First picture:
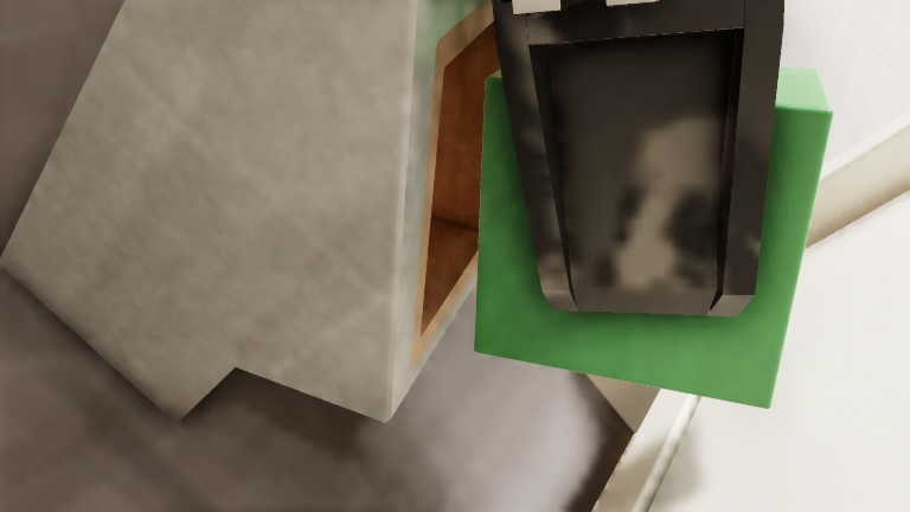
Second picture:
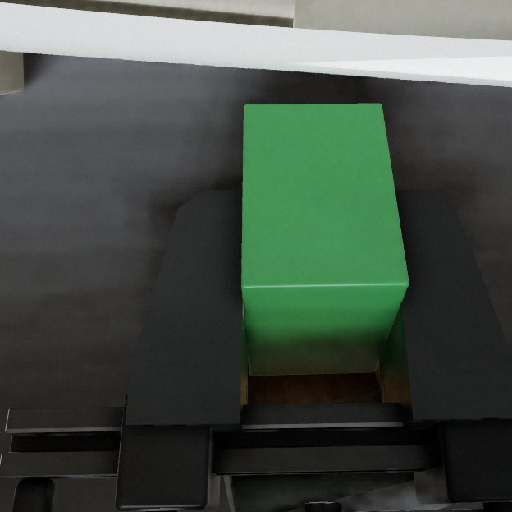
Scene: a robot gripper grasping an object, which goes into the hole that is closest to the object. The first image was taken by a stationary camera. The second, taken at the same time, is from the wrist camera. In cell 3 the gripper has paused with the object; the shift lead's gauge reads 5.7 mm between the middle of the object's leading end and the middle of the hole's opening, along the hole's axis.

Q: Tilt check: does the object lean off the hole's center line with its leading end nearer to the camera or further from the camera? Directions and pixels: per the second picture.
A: Further
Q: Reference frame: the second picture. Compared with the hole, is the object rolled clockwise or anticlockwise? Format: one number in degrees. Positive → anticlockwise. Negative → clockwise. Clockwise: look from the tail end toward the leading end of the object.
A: -11.2
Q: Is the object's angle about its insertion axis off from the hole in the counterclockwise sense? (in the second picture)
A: No.
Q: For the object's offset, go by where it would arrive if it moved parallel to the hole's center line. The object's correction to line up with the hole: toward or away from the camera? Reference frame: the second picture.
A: Toward
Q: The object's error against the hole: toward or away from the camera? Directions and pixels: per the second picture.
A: Away
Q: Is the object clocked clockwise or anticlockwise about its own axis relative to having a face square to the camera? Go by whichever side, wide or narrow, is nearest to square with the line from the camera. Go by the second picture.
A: Anticlockwise
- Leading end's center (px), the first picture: (505, 194)
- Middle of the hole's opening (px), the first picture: (470, 167)
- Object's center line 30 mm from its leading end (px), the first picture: (725, 224)
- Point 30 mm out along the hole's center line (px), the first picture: (679, 226)
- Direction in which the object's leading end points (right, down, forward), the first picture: [-0.95, -0.15, 0.29]
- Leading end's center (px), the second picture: (308, 290)
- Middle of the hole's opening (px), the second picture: (306, 314)
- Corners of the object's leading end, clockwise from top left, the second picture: (250, 219), (358, 217), (375, 373), (249, 376)
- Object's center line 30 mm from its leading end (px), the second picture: (316, 214)
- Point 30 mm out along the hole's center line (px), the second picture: (314, 226)
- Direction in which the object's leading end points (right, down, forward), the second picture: [-0.04, 0.56, 0.83]
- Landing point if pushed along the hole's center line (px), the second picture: (306, 305)
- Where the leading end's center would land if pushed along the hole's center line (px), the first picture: (467, 183)
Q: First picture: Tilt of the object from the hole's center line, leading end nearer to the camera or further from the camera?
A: Further
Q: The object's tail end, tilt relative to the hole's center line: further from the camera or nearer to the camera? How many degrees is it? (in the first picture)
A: Nearer, 2.0°
